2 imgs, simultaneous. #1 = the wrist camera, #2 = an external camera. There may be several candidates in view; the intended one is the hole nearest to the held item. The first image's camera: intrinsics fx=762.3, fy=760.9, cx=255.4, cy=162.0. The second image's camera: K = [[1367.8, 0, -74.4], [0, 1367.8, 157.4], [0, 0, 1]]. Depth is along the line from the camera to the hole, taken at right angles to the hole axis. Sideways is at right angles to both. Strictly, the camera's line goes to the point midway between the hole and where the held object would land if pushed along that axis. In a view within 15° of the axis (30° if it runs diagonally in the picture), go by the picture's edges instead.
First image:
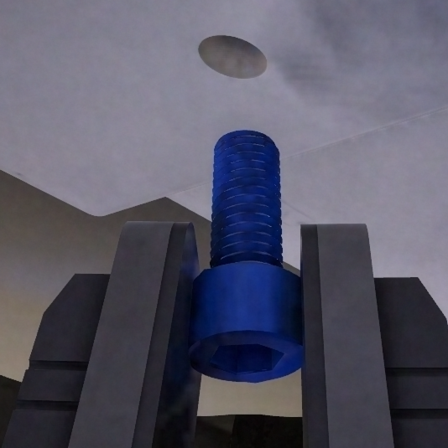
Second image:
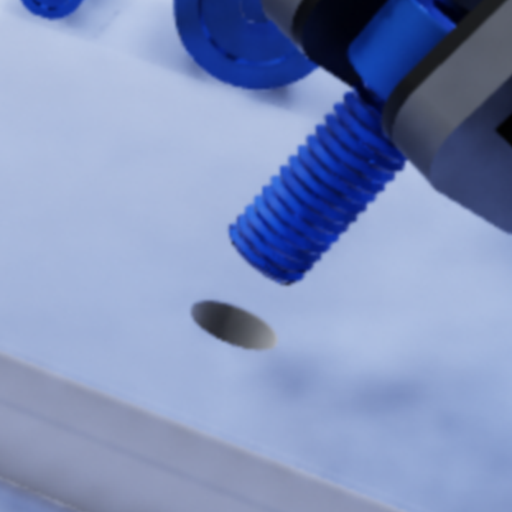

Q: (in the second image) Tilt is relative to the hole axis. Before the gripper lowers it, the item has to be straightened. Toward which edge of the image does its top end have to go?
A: Left
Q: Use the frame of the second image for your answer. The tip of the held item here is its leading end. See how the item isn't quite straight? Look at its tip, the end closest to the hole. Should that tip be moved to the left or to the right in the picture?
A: Right
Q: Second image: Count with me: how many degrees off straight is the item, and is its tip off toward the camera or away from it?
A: 2 degrees, away from the camera.
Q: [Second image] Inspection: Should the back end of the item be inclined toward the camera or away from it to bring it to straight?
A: The back end should be inclined 2° away from the camera.
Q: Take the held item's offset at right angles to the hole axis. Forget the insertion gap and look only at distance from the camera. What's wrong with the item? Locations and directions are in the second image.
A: Too close to the camera.
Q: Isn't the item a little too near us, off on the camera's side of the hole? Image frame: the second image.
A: Yes
